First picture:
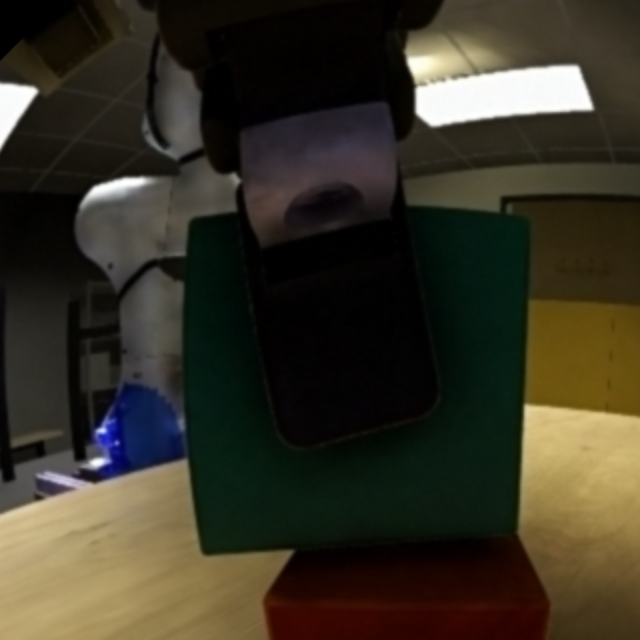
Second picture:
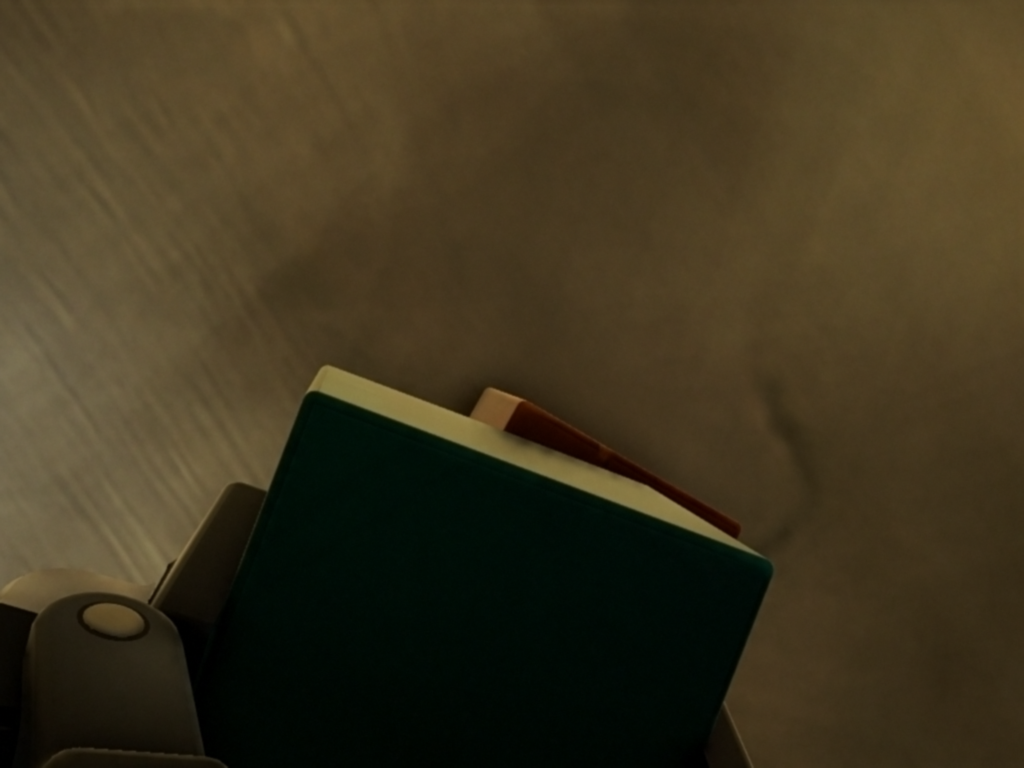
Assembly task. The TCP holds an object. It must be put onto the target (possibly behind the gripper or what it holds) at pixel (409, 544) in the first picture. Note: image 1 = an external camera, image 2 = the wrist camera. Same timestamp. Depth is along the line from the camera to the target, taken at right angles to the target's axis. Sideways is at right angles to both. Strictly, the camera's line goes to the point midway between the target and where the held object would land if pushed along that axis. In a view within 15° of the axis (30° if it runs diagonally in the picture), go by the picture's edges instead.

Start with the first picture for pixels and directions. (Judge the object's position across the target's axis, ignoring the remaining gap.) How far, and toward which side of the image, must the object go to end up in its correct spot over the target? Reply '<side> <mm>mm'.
right 9mm
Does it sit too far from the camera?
Yes.
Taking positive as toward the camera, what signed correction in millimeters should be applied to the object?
+19 mm
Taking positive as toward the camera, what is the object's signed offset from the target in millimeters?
-19 mm
